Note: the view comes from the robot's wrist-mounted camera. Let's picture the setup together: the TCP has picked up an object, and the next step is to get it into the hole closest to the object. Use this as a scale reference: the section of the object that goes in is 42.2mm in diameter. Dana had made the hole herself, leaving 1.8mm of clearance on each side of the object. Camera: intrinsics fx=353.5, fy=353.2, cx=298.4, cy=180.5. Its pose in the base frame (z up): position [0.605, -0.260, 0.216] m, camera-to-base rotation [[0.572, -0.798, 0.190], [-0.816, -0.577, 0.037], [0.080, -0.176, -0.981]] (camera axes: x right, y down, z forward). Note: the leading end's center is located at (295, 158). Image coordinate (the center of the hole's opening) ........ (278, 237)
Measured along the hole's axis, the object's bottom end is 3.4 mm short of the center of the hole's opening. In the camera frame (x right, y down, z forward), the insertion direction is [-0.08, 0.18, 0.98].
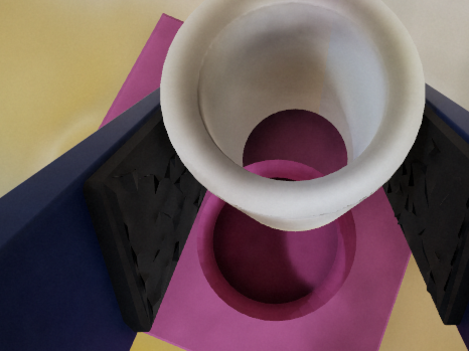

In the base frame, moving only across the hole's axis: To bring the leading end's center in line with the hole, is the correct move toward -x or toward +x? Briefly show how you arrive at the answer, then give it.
Move to the right ≈ -4.6 mm, along [0.57, -0.82, 0.00]
Move toward the bottom of the picture ≈ 22.5 mm, along [-0.82, -0.57, 0.00]
x: -4.6 × 0.57 + 22.5 × -0.82 = -21.1 mm
=> -x
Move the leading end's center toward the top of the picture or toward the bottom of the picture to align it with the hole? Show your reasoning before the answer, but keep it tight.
Leading end at (295, 158), hole at (278, 237)
Gap along the axis ≈ 3.4 mm
Pushed straight in, it lands at (294, 161)
Its miss has a component of 75.9 px toward the top of the picture
Scale that way ≈ 3.37 px/mm
Offset = 75.9 / 3.37 = 22.5 mm
=> Down
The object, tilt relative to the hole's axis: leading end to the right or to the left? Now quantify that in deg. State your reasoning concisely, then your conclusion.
Leading end at (295, 158)
30 mm back along its center line: (294, 122)
If it were straight, that would be at (305, 124)
The difference has a component of 11.0 px to the left
At about 4.8 px/mm, that's 11.0 / 4.8 = 2.3 mm
Its back end leans asin(2.3 / 30) = 4° that way, so its leading end points to the right
=> 4° right
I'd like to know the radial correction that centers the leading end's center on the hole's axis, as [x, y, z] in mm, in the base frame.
[-21.1, -9.1, 0.0]
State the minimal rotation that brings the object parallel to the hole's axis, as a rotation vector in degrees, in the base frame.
[4, 2, 0]
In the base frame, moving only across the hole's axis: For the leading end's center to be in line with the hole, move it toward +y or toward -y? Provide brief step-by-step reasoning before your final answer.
Move to the right ≈ -4.6 mm, along [0.57, -0.82, 0.00]
Move toward the bottom of the picture ≈ 22.5 mm, along [-0.82, -0.57, 0.00]
y: -4.6 × -0.82 + 22.5 × -0.57 = -9.1 mm
=> -y
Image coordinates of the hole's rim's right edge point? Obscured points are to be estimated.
(356, 237)
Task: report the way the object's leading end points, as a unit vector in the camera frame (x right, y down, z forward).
[0.00, 0.19, 0.98]
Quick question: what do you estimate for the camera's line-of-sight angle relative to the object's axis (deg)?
14
